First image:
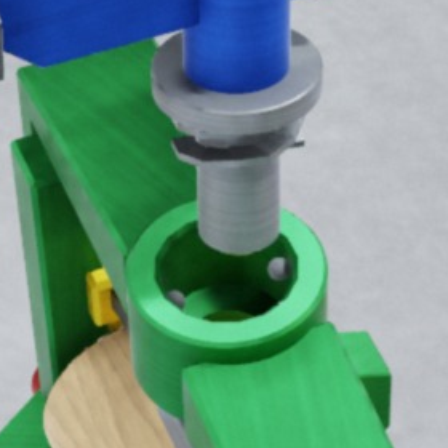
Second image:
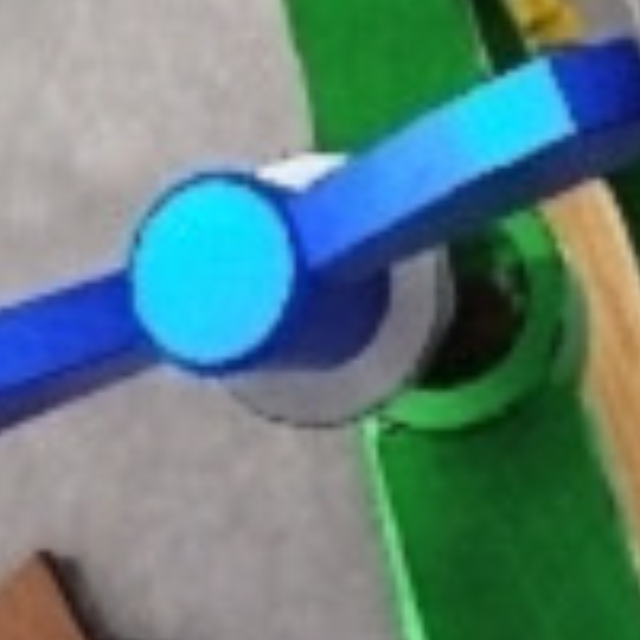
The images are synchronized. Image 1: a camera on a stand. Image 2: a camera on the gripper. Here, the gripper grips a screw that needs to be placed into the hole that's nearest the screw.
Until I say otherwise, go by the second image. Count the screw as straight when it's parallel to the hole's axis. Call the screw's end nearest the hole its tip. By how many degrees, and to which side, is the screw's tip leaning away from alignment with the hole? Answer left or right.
2 degrees, right
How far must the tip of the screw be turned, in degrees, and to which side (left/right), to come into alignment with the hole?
2 degrees, left
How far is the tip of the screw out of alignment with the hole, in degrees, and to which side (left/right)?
2 degrees, right
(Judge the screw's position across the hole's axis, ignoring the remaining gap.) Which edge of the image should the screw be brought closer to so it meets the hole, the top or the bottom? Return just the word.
top
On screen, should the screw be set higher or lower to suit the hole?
higher
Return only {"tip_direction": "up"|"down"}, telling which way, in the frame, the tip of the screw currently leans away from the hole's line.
{"tip_direction": "up"}
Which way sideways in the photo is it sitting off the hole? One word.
left
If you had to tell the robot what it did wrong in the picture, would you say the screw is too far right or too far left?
I'd say it's too far left.
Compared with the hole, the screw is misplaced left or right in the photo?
Left
